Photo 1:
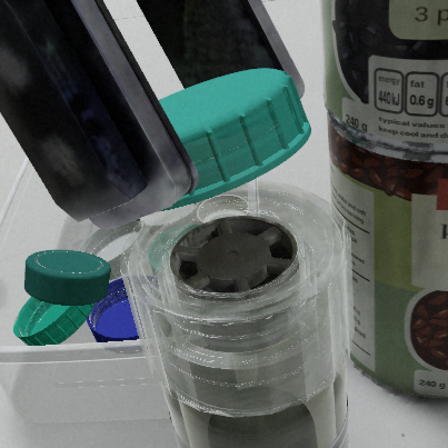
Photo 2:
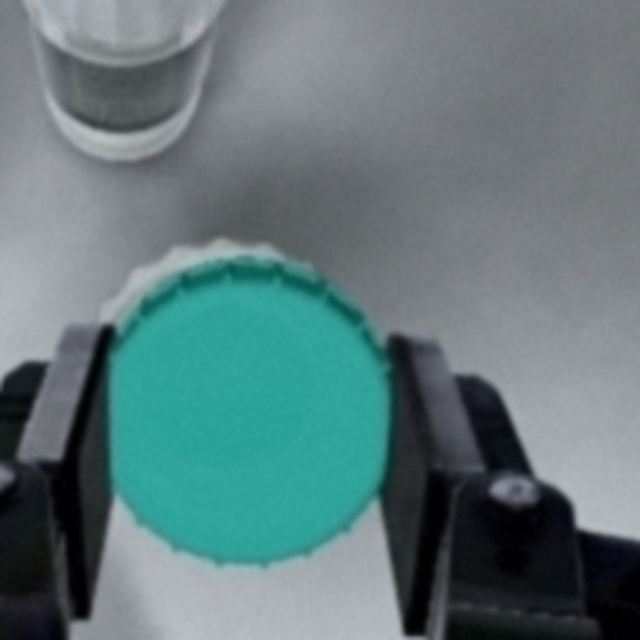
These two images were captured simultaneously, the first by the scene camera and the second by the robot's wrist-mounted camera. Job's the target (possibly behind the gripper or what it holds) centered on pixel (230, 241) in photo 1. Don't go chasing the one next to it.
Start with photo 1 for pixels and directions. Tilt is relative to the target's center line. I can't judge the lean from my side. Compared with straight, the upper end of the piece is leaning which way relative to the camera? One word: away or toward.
away
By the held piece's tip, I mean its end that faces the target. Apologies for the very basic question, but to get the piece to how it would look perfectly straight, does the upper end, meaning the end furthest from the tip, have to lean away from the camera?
No
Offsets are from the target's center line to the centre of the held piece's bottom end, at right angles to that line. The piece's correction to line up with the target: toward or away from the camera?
Toward
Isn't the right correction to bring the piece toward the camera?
Yes
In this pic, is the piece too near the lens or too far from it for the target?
Too far
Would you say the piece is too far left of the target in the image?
Yes
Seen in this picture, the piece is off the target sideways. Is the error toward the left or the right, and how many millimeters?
Toward the left, 2 mm
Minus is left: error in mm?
-2 mm
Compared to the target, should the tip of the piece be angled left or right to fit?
Left.
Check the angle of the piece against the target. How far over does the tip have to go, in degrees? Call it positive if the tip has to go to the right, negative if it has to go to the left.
-11°
